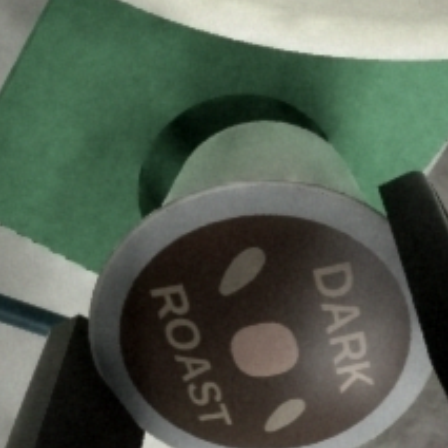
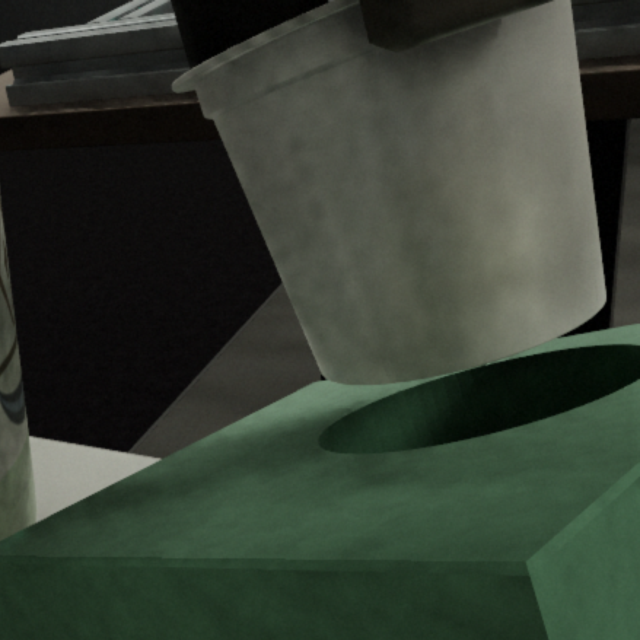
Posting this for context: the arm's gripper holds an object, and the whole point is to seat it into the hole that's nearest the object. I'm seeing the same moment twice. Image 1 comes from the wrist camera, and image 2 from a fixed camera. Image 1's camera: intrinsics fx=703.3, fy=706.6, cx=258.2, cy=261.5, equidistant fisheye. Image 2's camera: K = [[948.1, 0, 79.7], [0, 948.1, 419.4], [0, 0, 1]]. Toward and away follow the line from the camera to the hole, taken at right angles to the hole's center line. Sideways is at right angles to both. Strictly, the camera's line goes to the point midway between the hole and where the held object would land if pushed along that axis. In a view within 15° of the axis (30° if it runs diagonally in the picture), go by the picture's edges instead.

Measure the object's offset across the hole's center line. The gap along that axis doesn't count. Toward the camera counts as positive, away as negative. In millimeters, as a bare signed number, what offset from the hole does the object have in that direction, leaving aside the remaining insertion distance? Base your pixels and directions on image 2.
-4.3
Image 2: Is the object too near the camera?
No
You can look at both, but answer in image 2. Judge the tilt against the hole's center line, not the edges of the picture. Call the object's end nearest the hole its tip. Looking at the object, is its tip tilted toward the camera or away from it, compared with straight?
away
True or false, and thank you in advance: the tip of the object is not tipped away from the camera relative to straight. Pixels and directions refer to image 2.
False
